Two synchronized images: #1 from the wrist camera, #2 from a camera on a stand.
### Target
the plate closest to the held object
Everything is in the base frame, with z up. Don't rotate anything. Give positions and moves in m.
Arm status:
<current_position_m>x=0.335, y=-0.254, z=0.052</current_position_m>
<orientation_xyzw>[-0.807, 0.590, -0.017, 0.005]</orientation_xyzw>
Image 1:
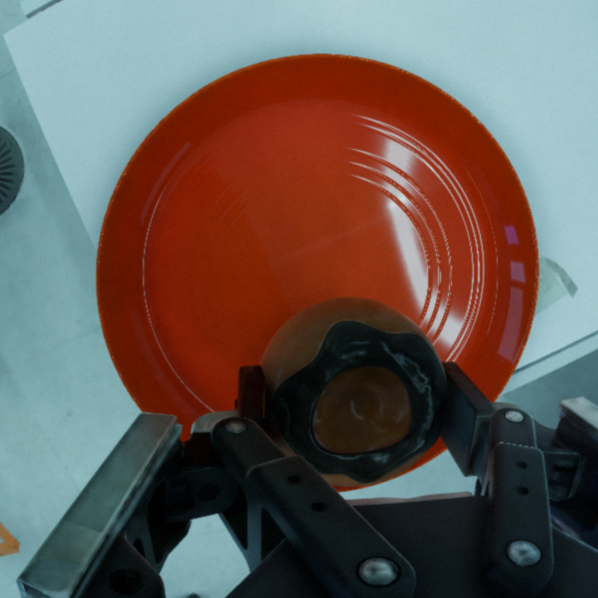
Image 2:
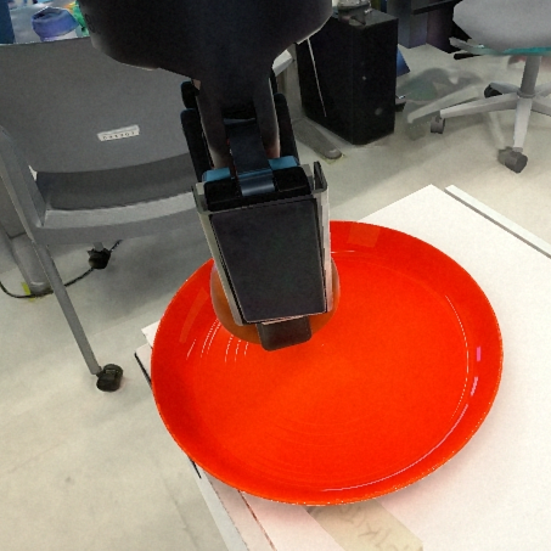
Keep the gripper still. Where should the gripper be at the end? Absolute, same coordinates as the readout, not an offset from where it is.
x=0.335, y=-0.254, z=0.052

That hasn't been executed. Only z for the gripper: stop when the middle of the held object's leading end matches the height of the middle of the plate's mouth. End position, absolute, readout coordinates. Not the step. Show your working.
Now at x=0.335, y=-0.254, z=0.052
Move by x=0.000, y=0.000, z=-0.032
x: 0.335 + 0.000 = 0.335
y: -0.254 + 0.000 = -0.254
z: 0.052 - 0.032 = 0.020
Final answer: x=0.335, y=-0.254, z=0.020
